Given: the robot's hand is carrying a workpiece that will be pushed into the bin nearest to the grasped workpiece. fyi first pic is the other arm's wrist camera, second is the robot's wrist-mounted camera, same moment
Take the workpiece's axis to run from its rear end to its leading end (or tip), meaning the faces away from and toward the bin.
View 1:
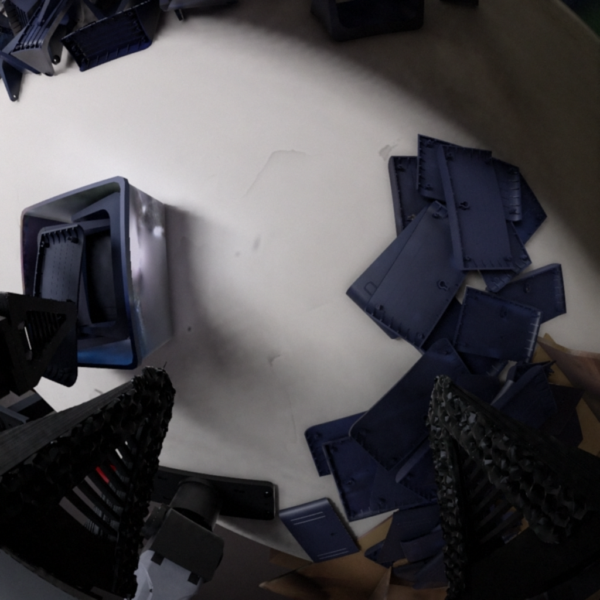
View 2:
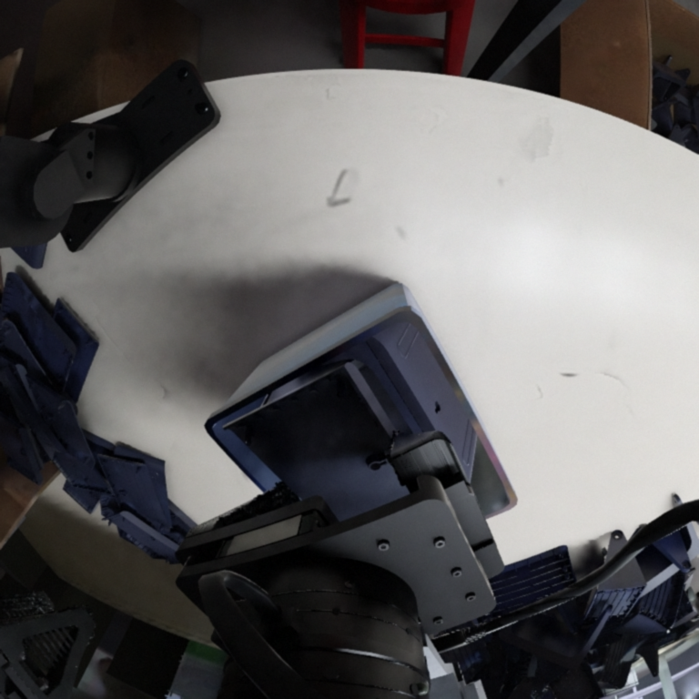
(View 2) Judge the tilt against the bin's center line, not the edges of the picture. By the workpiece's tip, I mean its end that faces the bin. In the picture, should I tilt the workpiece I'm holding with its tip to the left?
No
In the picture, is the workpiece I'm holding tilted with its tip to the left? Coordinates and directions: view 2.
Yes
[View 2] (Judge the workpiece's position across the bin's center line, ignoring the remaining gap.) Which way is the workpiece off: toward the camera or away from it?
Toward the camera, 17 mm.
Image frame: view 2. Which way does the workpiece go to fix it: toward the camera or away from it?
Away from the camera, 17 mm.
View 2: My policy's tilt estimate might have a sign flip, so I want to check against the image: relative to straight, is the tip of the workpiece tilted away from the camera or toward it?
The tip is tilted toward the camera.
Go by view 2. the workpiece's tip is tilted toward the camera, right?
yes
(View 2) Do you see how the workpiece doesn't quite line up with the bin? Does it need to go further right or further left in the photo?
It needs to go further right.
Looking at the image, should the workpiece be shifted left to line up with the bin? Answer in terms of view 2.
No
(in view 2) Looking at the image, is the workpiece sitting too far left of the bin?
Yes
